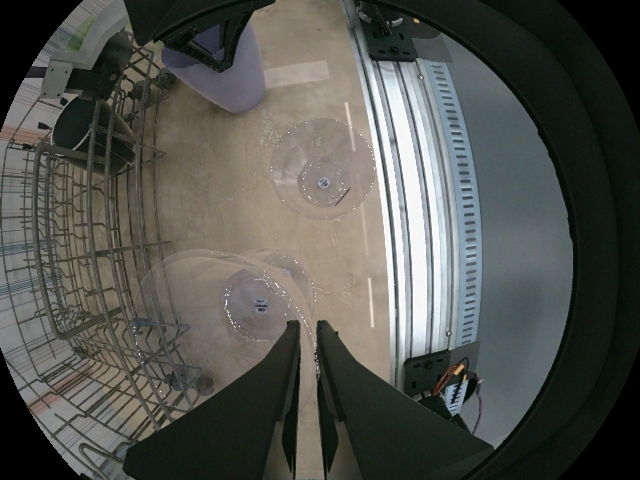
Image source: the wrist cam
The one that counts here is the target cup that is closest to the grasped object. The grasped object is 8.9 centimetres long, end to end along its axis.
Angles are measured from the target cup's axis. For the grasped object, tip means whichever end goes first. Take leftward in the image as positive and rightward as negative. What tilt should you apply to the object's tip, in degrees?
-3°
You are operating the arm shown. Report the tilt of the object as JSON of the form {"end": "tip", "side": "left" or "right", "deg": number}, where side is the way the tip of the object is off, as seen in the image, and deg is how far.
{"end": "tip", "side": "left", "deg": 3}
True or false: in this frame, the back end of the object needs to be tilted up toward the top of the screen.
False
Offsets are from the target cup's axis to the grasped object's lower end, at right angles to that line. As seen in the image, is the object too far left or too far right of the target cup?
Too far right
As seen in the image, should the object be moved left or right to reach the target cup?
Left
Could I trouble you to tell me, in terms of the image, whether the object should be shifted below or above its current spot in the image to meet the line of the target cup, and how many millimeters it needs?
Below, 2 mm
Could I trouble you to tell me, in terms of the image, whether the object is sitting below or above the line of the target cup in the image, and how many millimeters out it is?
Above, 2 mm
